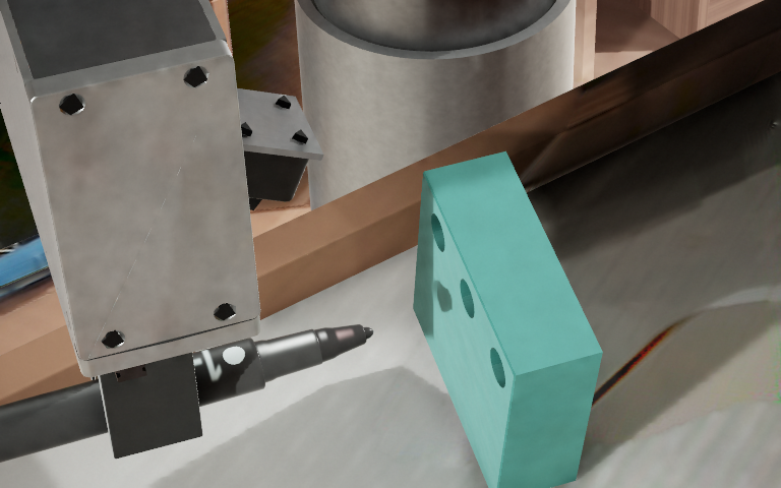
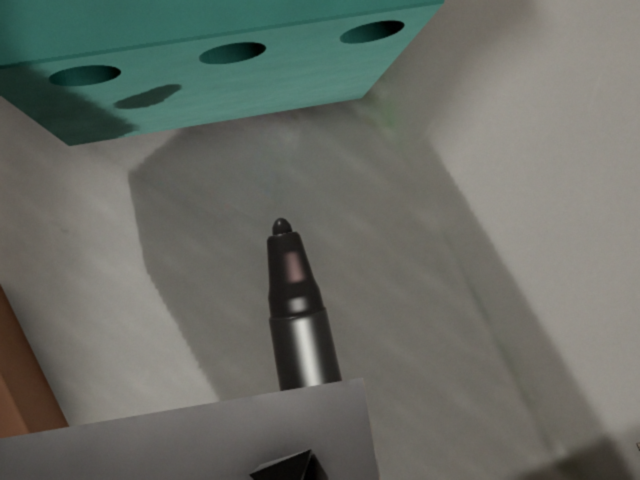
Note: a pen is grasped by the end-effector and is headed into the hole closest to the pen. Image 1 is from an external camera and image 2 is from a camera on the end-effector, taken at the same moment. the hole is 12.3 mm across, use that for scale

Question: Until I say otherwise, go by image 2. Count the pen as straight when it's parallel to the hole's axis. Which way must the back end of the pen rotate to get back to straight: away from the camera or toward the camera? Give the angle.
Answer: Toward the camera, 2°
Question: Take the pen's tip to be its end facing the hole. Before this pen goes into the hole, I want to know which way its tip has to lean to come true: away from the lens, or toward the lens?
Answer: Away from the lens
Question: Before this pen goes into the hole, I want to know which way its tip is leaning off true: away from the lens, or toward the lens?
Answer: Toward the lens
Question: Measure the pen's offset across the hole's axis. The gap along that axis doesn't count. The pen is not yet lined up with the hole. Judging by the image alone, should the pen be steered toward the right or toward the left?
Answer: Toward the left
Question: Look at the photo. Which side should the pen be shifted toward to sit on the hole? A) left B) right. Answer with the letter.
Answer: A
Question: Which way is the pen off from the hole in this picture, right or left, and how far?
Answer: Right, 3 mm
